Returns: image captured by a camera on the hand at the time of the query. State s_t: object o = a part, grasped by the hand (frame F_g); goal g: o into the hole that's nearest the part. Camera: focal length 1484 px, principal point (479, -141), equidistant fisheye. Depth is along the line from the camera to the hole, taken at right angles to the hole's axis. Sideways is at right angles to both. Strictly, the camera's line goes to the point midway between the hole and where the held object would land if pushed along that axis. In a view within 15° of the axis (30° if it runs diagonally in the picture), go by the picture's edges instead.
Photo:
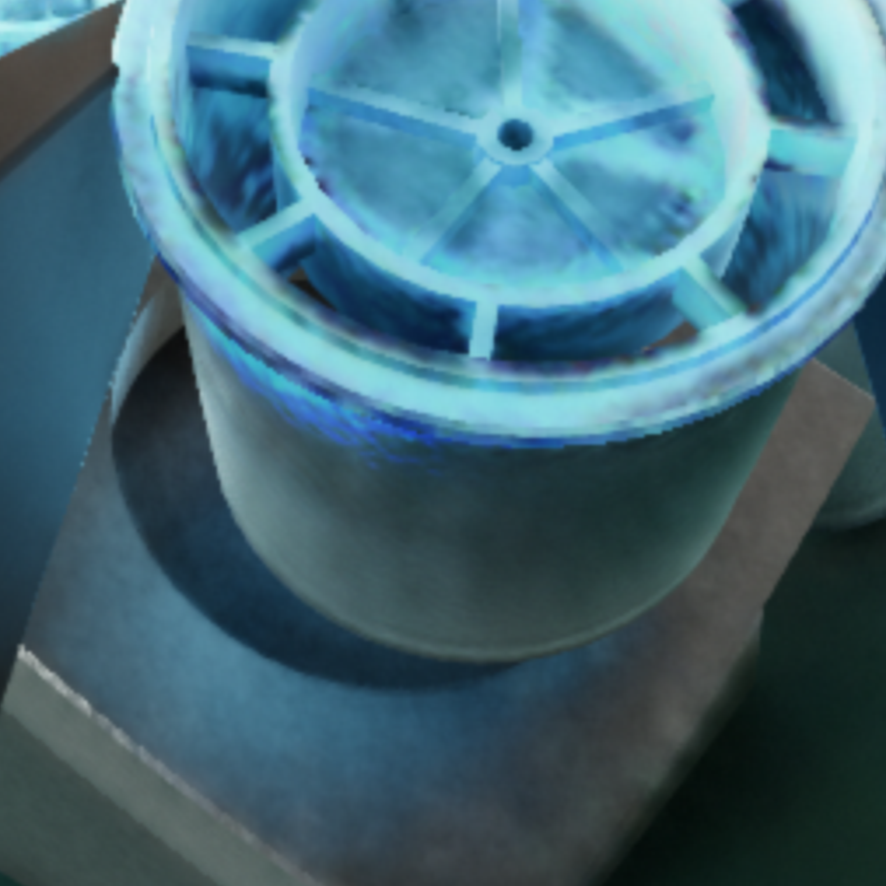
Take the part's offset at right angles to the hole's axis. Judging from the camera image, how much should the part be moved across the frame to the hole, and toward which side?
7.2 mm toward the left

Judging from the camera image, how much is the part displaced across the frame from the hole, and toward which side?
7.2 mm toward the right

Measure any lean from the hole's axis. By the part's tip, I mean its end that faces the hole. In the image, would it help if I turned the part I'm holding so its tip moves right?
No
